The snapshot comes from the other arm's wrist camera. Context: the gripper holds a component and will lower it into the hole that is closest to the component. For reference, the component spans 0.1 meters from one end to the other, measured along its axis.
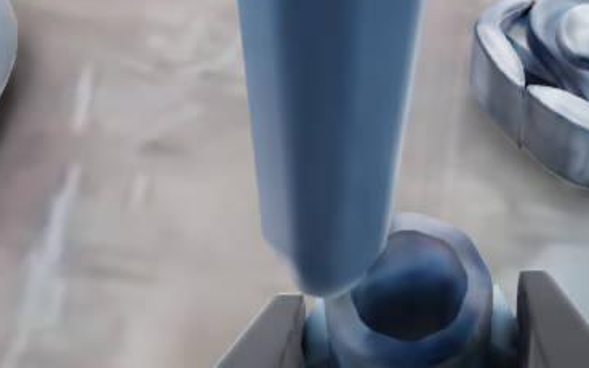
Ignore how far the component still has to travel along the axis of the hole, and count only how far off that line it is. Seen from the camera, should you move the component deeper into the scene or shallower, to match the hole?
Shallower

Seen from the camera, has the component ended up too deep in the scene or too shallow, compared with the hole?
Too deep

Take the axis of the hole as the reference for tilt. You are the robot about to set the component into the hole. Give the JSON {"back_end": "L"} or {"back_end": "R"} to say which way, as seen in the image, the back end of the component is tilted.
{"back_end": "R"}

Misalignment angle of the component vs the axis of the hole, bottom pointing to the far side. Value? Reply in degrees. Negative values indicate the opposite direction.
6

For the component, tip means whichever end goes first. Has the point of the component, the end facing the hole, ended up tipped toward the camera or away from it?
Away from it

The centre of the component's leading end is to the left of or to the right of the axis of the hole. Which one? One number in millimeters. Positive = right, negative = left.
-7

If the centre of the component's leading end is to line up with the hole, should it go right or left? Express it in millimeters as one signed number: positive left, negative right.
-7
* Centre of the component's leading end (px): x=325, y=260
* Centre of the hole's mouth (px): x=408, y=284
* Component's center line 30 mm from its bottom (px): x=330, y=84
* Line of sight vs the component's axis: 21°
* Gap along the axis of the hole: 4 mm
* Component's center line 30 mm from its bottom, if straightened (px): x=295, y=48
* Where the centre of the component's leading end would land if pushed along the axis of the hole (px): x=328, y=279
